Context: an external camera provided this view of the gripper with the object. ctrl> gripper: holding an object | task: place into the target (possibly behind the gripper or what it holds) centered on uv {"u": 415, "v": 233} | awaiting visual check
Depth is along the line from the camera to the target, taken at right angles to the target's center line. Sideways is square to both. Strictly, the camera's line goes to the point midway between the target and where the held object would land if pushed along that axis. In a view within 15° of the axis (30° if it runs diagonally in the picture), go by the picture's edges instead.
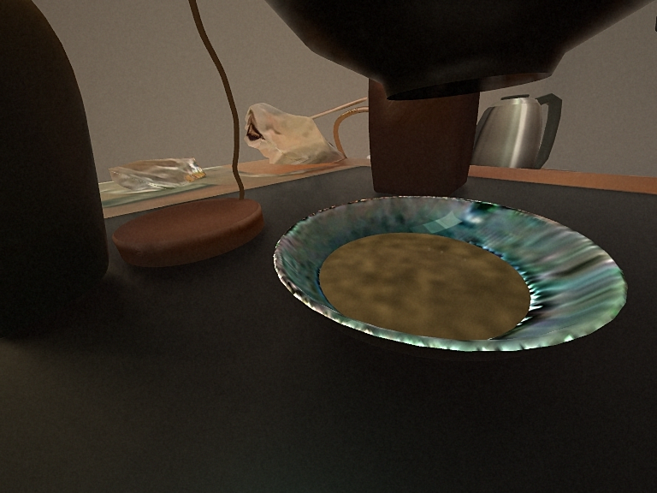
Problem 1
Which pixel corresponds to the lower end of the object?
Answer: (458, 89)
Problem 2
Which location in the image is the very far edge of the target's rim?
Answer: (423, 197)
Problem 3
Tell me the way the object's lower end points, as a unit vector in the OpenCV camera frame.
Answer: [0.09, 0.90, 0.42]
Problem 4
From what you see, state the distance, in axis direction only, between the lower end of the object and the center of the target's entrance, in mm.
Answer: 35.6 mm
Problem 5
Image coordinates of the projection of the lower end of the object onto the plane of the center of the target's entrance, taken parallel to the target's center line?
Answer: (438, 246)
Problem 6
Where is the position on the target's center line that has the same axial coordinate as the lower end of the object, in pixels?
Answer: (427, 96)
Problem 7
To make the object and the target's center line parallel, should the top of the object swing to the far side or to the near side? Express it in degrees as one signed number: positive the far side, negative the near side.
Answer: -1
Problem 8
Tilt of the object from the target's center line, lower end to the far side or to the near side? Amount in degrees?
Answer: near side, 1°
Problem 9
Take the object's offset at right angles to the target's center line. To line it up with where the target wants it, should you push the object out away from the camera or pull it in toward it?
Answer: Push out
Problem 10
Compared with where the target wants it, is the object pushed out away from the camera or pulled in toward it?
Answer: Pulled in
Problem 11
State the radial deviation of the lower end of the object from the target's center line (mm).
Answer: 9.5 mm
